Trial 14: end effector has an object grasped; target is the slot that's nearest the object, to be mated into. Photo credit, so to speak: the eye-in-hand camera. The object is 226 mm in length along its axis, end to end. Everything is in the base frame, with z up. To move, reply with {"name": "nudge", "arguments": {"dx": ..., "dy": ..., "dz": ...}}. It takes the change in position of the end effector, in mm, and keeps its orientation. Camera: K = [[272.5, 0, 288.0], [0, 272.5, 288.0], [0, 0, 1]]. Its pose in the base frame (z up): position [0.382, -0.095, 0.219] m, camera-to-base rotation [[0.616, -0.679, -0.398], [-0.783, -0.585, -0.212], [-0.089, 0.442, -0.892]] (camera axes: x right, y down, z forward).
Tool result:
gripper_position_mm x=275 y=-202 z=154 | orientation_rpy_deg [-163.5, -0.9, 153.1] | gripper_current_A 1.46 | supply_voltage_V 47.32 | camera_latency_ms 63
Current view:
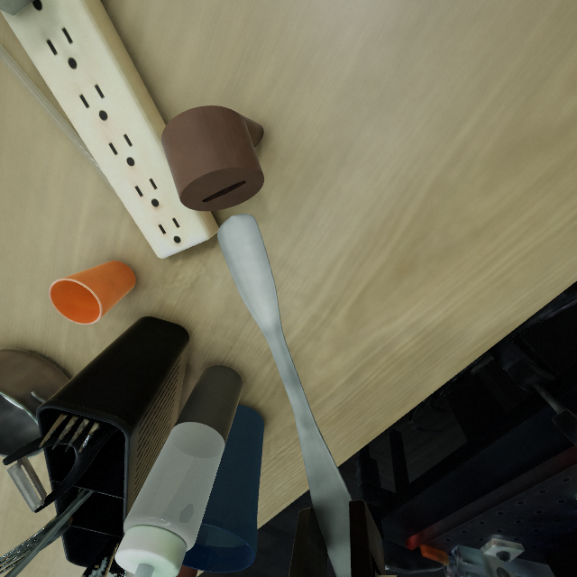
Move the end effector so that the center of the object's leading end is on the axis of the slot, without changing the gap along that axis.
{"name": "nudge", "arguments": {"dx": -2, "dy": -1, "dz": -3}}

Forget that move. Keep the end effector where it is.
{"name": "nudge", "arguments": {"dx": 0, "dy": 0, "dz": 0}}
